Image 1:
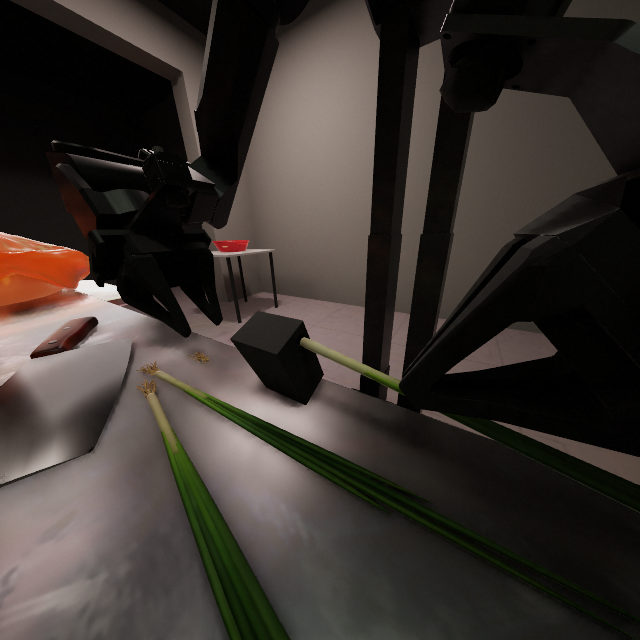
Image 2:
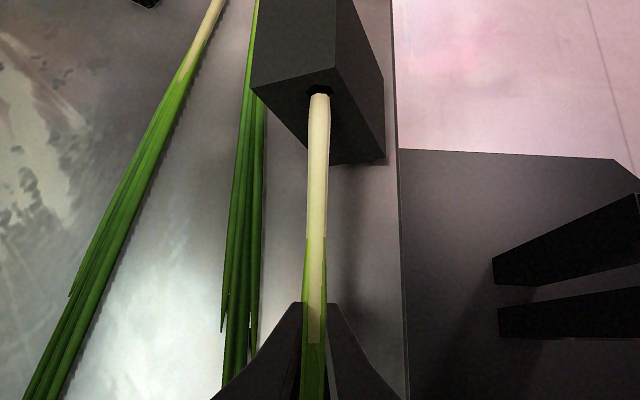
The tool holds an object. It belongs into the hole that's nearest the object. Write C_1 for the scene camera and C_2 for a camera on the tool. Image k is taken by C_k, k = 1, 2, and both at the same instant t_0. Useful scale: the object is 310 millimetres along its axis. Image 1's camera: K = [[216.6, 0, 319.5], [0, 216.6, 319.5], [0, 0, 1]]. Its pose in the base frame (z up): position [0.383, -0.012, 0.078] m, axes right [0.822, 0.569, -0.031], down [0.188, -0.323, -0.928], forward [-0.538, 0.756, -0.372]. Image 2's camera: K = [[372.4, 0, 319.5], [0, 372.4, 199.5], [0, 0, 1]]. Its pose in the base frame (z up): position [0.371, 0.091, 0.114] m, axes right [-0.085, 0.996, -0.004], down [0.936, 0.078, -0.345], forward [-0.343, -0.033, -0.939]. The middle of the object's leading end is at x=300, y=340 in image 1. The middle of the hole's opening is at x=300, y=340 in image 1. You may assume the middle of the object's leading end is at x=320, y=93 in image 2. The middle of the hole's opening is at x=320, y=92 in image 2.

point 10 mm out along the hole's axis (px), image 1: x=313, y=343
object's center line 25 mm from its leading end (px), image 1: x=333, y=355
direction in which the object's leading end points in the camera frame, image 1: [-0.84, -0.34, 0.42]
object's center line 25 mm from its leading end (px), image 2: x=318, y=168
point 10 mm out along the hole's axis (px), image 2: x=319, y=119
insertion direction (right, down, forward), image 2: [0.03, -0.94, 0.34]
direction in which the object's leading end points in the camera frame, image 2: [0.03, -0.99, 0.17]
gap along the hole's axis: 0.2 mm
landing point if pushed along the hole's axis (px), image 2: x=320, y=92
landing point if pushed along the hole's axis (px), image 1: x=300, y=340

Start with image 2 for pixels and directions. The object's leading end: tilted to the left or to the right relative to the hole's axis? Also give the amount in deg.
0 degrees

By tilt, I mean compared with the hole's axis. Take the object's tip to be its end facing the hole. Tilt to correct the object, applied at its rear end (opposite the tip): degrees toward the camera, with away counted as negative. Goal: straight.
11°

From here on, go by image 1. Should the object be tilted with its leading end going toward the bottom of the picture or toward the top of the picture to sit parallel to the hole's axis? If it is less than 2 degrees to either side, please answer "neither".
down
